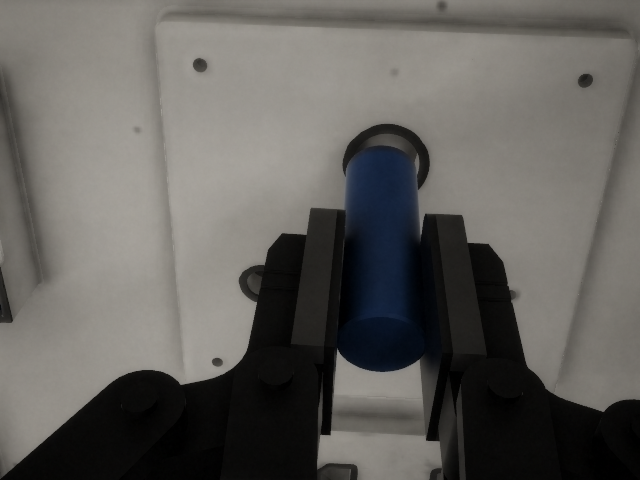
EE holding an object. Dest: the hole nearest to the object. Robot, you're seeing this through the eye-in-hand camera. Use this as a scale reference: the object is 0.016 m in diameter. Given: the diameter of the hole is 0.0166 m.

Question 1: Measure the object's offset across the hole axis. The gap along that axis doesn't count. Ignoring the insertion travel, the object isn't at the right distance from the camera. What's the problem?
It's too close to the camera.
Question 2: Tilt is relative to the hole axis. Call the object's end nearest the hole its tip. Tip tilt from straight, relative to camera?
12° toward the camera.
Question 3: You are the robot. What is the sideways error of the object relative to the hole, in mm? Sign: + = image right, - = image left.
-1.3 mm
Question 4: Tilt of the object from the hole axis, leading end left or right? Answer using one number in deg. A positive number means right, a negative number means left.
2
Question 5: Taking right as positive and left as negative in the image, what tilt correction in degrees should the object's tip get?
-2°
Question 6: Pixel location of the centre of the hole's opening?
(385, 164)
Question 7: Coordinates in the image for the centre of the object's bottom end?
(381, 173)
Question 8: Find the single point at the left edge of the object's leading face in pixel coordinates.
(345, 174)
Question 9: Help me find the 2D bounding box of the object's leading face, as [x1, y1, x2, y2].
[345, 143, 416, 200]
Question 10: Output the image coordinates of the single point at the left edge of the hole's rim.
(352, 167)
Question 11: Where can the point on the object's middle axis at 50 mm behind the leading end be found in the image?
(381, 344)
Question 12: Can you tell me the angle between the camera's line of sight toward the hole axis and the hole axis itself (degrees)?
24°
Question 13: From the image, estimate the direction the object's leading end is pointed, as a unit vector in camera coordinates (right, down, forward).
[0.06, -0.67, 0.74]
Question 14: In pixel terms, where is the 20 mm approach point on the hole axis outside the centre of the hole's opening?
(388, 201)
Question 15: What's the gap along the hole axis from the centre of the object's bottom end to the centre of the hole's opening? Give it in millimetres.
17.3 mm
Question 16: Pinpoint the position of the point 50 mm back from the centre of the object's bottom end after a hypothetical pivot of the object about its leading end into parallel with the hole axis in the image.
(387, 299)
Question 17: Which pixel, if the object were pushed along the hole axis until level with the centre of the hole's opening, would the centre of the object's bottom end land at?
(379, 143)
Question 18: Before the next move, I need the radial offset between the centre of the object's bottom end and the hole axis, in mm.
6.0 mm
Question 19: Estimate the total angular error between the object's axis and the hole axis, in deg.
12°
